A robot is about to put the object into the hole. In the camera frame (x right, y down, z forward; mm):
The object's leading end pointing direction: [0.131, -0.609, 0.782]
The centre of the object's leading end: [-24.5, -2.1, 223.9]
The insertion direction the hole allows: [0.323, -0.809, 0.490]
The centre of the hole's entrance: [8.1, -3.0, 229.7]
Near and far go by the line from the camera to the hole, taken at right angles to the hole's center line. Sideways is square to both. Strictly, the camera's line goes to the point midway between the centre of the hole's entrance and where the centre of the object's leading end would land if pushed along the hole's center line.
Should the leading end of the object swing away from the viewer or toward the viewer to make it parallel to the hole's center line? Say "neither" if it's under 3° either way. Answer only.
toward
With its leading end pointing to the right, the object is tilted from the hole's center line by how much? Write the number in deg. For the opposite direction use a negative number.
-5
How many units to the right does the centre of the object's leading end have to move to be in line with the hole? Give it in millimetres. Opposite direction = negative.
+29.8
